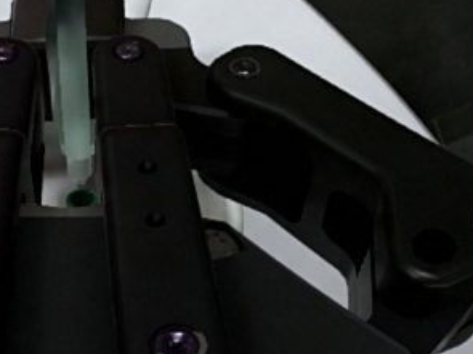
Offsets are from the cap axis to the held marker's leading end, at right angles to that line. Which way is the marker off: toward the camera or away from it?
Toward the camera, 2.2 mm.
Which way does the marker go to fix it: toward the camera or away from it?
Away from the camera, 2.2 mm.
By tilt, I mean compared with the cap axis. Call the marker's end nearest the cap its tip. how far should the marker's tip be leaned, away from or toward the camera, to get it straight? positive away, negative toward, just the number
-8.2°
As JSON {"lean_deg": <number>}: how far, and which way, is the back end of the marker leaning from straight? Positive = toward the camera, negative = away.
{"lean_deg": 8.2}
